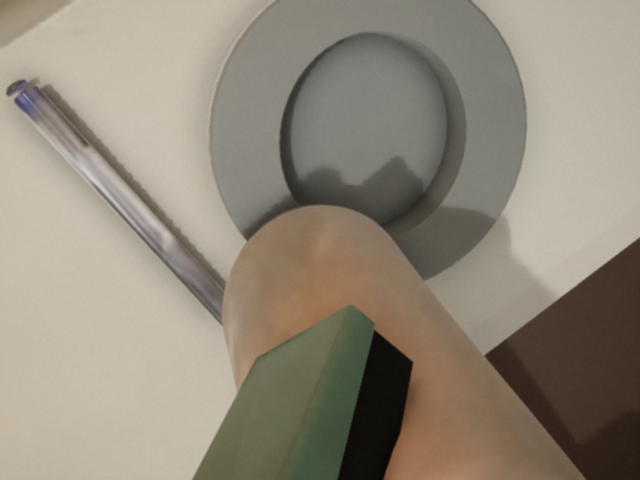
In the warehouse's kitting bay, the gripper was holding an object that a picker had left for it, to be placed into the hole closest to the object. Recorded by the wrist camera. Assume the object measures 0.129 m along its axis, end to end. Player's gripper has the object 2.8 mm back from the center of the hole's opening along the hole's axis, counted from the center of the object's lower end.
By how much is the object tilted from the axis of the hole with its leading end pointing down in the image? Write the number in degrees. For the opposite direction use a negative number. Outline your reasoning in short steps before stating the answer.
Leading end at (312, 295)
50 mm back along its center line: (351, 373)
If it were straight, that would be at (351, 373)
The difference has a component of 0.1 px up in the image
At about 4.26 px/mm, that's 0.1 / 4.26 = 0.0 mm
Its rear end leans asin(0.0 / 50) = 0° that way
=> 0

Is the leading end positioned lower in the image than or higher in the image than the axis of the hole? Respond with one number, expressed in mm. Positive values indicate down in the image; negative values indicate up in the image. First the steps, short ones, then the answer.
Leading end at (312, 295), hole at (374, 140)
Gap along the axis ≈ 2.8 mm
Pushed straight in, it lands at (311, 292)
Its miss has a component of 149.1 px down in the image
Scale that way ≈ 3.46 px/mm
Offset = 149.1 / 3.46 = 43.1 mm
=> 43.1
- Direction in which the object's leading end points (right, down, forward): [-0.18, -0.26, 0.95]
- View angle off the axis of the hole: 16°
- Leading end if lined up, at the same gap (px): (377, 141)
